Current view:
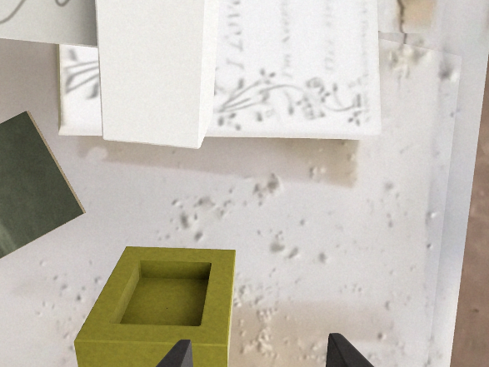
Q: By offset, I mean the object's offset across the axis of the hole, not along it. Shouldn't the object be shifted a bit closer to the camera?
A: No
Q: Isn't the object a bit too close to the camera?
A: Yes
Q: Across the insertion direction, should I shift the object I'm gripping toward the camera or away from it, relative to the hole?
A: I should shift it away from the camera.
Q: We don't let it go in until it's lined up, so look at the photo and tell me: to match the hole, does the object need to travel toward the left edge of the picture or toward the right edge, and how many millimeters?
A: Toward the left edge, 3.2 mm
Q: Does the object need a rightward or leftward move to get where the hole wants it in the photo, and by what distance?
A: Leftward, 3.2 mm
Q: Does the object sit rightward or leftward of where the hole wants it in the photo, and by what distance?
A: Rightward, 3.2 mm
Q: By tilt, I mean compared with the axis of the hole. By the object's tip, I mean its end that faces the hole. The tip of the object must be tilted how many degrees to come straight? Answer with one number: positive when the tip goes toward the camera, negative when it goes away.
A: +1.9°
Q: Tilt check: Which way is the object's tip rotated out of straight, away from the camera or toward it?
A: The tip is rotated 1.9° away from the camera.
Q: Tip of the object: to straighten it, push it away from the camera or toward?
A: Toward
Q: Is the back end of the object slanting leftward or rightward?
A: It slants rightward.
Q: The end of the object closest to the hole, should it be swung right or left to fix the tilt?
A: It should be swung right.
